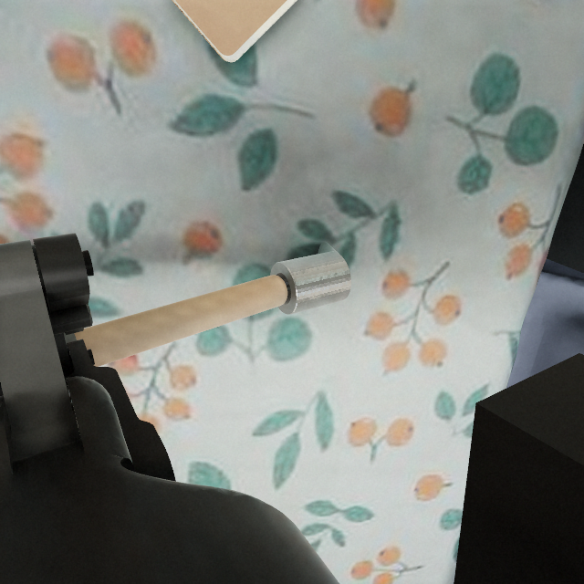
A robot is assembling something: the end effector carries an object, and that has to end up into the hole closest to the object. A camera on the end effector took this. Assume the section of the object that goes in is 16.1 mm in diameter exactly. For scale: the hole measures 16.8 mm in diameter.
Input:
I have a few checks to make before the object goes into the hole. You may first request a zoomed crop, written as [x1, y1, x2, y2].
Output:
[160, 220, 300, 360]
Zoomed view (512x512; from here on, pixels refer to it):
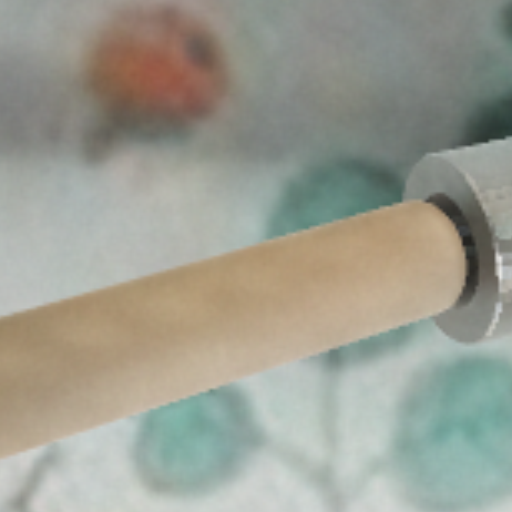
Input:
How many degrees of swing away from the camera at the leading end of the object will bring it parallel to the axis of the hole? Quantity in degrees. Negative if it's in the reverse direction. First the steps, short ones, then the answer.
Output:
Leading end at (447, 249)
50 mm back along its center line: (125, 348)
If it were straight, that would be at (105, 330)
The difference has a component of 12.3 px nearer to the camera
At about 2.25 px/mm, that's 12.3 / 2.25 = 5.5 mm
Its tail end leans asin(5.5 / 50) = 6° that way, so its leading end points further from the camera
Final answer: -6
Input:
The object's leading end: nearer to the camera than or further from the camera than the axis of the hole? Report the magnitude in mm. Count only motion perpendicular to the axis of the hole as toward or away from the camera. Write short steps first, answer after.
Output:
Leading end at (447, 249), hole at (447, 250)
Gap along the axis ≈ 2.1 mm
Pushed straight in, it lands at (459, 246)
Its miss has a component of 12.7 px nearer to the camera
Scale that way ≈ 3.26 px/mm
Offset = 12.7 / 3.26 = 3.9 mm
Final answer: nearer, 3.9 mm
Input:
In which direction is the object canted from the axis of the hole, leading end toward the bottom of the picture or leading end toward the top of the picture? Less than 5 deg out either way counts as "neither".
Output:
neither
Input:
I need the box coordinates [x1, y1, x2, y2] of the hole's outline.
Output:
[419, 192, 478, 308]
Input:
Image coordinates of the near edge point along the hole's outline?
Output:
(475, 244)
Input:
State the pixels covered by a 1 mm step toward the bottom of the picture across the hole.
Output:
7.0
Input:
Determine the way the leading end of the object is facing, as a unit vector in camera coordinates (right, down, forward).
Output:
[0.78, -0.25, 0.57]
